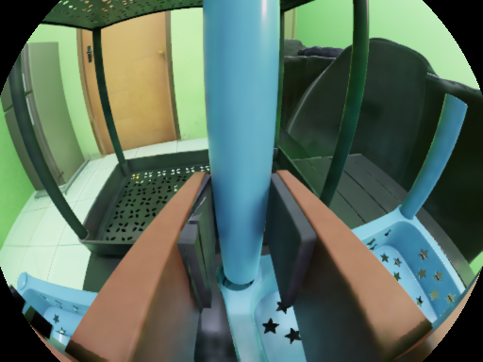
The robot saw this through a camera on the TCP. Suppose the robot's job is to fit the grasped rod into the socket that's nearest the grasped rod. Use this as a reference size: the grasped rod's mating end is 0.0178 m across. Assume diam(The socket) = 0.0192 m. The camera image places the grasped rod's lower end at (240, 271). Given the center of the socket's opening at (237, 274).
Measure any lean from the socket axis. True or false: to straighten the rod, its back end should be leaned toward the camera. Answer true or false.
true
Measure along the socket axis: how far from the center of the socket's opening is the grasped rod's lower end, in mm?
3.7 mm
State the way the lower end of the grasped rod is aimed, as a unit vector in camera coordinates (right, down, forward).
[0.00, 0.88, 0.48]
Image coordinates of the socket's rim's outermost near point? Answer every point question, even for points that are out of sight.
(237, 290)
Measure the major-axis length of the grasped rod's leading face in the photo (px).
33
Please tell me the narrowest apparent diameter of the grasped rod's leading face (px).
27
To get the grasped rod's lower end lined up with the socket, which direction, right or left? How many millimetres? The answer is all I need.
2.1 mm left
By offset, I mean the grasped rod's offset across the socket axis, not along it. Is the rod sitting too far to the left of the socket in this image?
No
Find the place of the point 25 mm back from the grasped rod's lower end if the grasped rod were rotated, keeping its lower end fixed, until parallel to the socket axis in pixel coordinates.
(241, 247)
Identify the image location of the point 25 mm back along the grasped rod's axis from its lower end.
(240, 240)
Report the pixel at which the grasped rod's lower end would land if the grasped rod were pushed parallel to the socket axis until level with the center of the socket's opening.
(240, 273)
